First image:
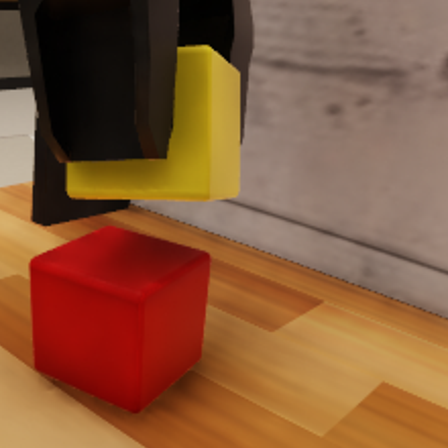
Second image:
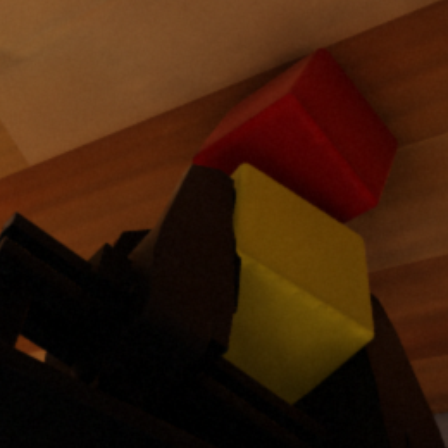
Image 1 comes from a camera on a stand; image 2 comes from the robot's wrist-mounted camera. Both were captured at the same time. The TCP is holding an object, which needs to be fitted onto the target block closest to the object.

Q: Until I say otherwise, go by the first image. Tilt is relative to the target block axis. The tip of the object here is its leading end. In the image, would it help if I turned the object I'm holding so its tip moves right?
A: No
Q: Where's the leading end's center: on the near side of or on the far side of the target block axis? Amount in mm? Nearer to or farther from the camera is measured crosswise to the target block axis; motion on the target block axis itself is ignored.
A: 1.6 mm to the far side
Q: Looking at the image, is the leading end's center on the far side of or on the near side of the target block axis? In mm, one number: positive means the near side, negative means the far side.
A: -1.6
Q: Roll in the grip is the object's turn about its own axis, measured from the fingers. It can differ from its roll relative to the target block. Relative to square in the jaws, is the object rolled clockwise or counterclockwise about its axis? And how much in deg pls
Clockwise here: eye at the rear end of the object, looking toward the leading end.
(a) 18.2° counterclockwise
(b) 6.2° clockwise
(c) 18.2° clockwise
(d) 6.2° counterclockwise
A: d
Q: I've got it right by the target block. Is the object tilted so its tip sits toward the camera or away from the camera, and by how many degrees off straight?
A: Tip toward the camera, 14.7°
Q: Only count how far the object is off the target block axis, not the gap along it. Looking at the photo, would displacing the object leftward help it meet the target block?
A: Yes
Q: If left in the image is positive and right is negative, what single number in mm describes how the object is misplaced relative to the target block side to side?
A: -7.0 mm
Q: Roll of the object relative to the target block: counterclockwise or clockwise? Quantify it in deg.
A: 12.8° counterclockwise
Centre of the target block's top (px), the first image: (122, 253)
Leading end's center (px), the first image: (158, 197)
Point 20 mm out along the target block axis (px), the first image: (126, 163)
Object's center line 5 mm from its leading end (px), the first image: (158, 174)
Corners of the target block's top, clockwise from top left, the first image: (26, 256), (108, 222), (214, 250), (142, 295)
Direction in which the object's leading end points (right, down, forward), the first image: [-0.01, 0.99, 0.11]
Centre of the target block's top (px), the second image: (280, 184)
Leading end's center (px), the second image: (260, 245)
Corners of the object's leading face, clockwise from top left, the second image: (243, 157), (365, 236), (275, 322), (159, 253)
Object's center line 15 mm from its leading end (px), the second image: (258, 293)
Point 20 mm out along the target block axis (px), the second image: (252, 236)
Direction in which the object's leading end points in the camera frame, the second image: [0.10, -0.57, 0.82]
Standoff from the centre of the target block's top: 12.6 mm
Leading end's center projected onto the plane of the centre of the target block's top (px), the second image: (277, 212)
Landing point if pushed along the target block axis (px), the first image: (155, 252)
